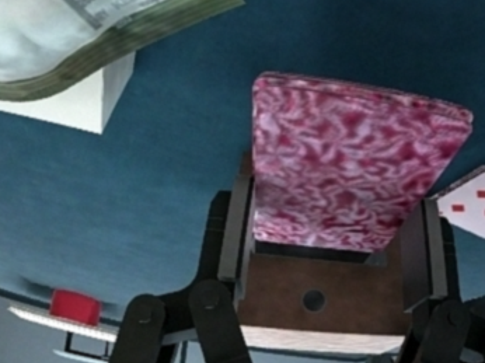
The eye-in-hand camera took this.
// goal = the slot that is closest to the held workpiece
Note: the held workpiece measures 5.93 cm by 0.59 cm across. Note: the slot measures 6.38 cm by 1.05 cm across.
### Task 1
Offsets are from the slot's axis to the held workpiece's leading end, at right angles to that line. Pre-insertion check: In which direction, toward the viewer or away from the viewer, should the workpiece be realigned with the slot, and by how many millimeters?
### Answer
Away from the viewer, 2.8 mm
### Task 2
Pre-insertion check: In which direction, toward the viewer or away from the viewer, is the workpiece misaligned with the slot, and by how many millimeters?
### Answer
Toward the viewer, 2.8 mm
